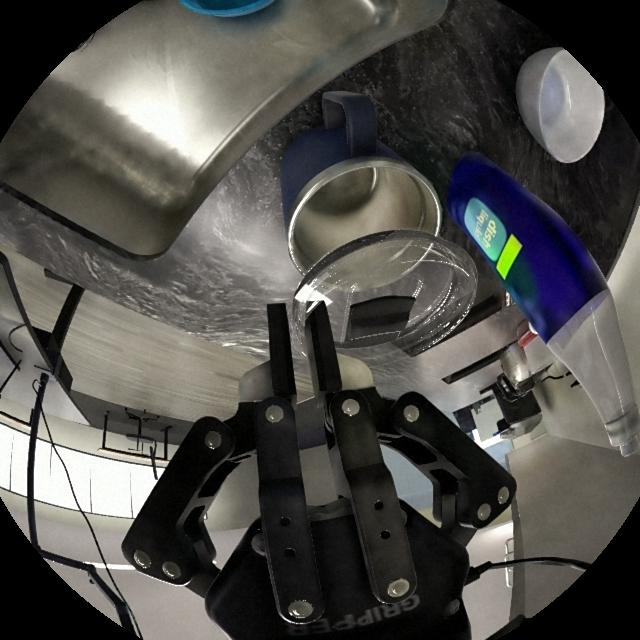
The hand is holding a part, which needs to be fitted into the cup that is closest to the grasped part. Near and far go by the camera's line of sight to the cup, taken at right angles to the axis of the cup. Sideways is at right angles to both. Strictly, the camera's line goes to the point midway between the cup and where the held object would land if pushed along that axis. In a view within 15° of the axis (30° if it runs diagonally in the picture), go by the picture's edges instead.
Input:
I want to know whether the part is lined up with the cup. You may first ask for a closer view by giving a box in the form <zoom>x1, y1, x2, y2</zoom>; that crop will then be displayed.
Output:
<zoom>240, 110, 570, 440</zoom>
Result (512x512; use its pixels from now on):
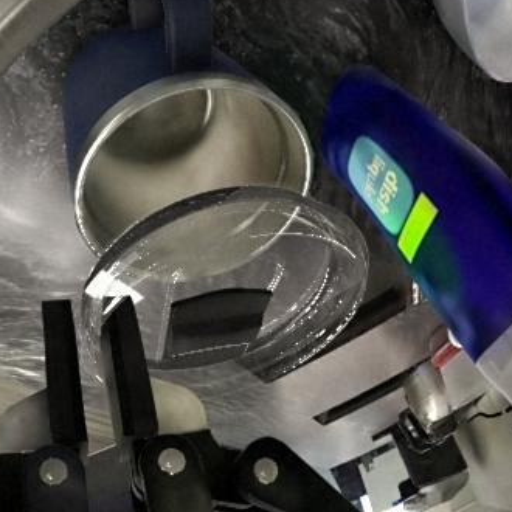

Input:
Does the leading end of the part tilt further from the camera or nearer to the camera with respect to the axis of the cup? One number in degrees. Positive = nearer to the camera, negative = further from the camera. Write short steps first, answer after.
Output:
If it were straight, the part would be seen about 54° from end-on
It's seen about 55° from end-on
Its tail end leans 55 - 54 = 1° further from the camera, so its leading end points nearer to the camera
Answer: 1

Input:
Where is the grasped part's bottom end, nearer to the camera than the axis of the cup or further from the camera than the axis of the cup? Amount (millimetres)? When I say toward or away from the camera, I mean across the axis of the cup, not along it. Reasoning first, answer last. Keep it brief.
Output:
Leading end at (214, 287), cup at (201, 199)
Gap along the axis ≈ 33.7 mm
Pushed straight in, it lands at (185, 217)
Its miss has a component of 9.7 px further from the camera
Scale that way ≈ 2.08 px/mm
Offset = 9.7 / 2.08 = 4.7 mm
Answer: further, 4.7 mm
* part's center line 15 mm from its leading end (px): (229, 328)
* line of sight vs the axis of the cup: 41°
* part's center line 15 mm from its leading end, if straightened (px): (229, 327)
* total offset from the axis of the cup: 9.3 mm
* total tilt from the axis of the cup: 1°
